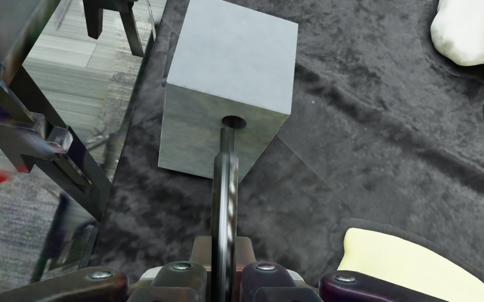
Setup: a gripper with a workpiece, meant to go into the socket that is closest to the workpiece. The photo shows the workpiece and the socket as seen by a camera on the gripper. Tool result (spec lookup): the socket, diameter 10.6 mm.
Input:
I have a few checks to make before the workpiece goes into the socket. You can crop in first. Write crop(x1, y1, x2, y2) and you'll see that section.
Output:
crop(160, 80, 290, 210)
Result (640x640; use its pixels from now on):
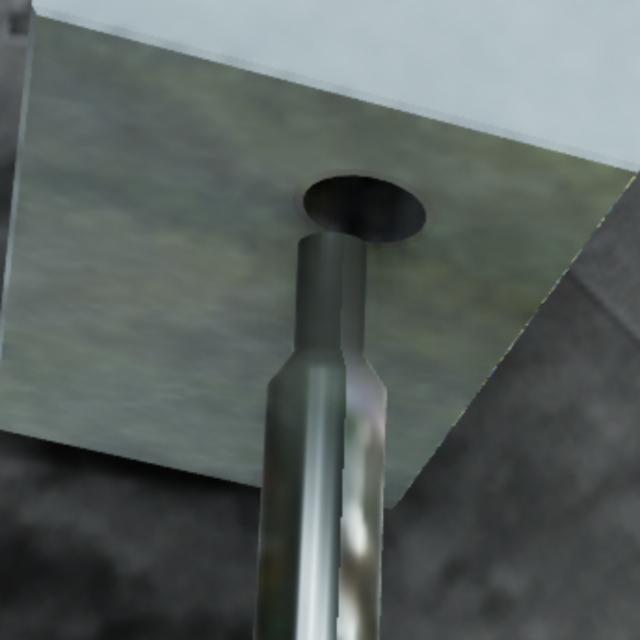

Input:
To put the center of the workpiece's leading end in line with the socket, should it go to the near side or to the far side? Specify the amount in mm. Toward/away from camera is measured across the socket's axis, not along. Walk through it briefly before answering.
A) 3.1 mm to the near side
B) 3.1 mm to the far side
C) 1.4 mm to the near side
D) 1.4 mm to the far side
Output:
Leading end at (332, 245), socket at (364, 210)
Gap along the axis ≈ 2.2 mm
Pushed straight in, it lands at (336, 224)
Its miss has a component of 18.7 px to the far side
Scale that way ≈ 6.01 px/mm
Offset = 18.7 / 6.01 = 3.1 mm
So: A

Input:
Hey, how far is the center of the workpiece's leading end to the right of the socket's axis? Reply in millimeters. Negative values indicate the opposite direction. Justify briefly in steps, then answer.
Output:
Leading end at (332, 245), socket at (364, 210)
Gap along the axis ≈ 2.2 mm
Pushed straight in, it lands at (336, 224)
Its miss has a component of 25.2 px left
Scale that way ≈ 11.64 px/mm
Offset = 25.2 / 11.64 = 2.2 mm
So: -2.2

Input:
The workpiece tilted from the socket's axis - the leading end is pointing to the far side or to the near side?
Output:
near side
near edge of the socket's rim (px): (370, 177)
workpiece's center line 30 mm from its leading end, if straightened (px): (274, 573)
